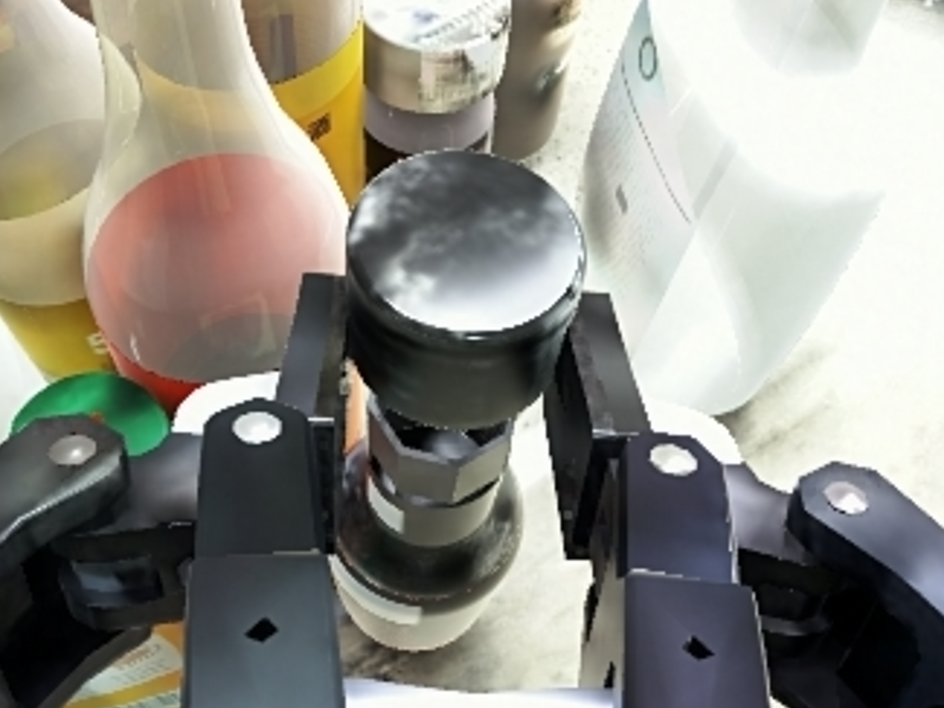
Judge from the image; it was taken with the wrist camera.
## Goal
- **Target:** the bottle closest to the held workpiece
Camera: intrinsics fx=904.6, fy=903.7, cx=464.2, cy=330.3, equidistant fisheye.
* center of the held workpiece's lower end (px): (453, 333)
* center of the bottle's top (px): (446, 394)
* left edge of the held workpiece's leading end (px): (346, 318)
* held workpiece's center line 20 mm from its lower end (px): (464, 255)
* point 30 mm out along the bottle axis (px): (458, 309)
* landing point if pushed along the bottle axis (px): (444, 398)
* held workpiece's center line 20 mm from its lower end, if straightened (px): (463, 262)
